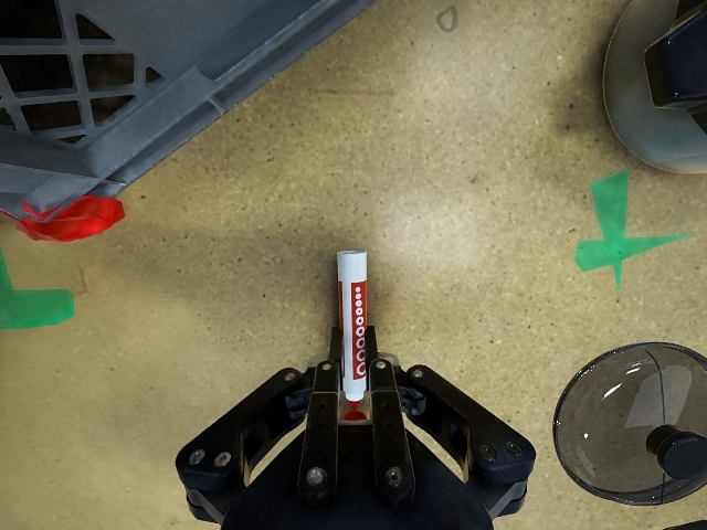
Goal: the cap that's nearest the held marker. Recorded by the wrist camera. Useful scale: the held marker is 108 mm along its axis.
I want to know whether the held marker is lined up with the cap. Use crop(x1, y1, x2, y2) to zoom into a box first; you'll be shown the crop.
crop(310, 340, 430, 460)
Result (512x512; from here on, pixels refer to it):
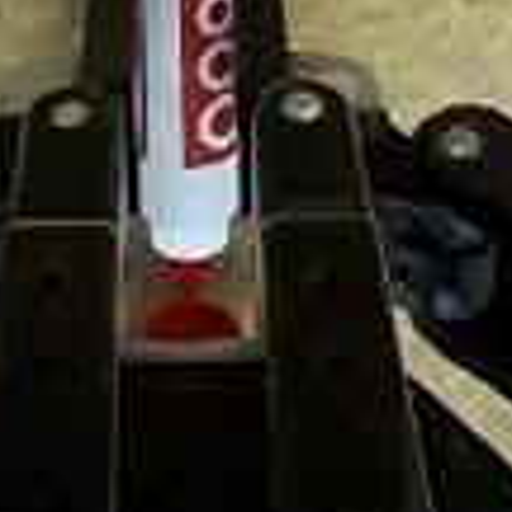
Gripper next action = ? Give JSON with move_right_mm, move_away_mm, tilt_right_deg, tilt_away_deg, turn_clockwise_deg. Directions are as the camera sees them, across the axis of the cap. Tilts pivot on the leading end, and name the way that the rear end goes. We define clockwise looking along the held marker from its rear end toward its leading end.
{"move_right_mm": 0.0, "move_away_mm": -1.6, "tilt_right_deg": 0, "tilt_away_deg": 0, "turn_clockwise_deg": 0}
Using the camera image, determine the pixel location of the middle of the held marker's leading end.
(190,292)
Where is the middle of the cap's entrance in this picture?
(191,333)
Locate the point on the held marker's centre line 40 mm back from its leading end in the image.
(185,58)
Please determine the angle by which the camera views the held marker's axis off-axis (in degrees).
54 deg
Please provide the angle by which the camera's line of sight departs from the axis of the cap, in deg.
53 deg
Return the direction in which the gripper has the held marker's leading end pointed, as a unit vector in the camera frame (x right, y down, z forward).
[0.02, 0.99, 0.16]
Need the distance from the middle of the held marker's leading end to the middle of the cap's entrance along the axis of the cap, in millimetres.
6.1 mm
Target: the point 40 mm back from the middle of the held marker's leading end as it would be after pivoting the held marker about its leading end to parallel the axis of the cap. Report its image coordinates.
(183,57)
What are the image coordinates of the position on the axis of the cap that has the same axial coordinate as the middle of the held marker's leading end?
(190,298)
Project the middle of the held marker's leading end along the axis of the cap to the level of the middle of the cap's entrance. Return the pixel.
(191,327)
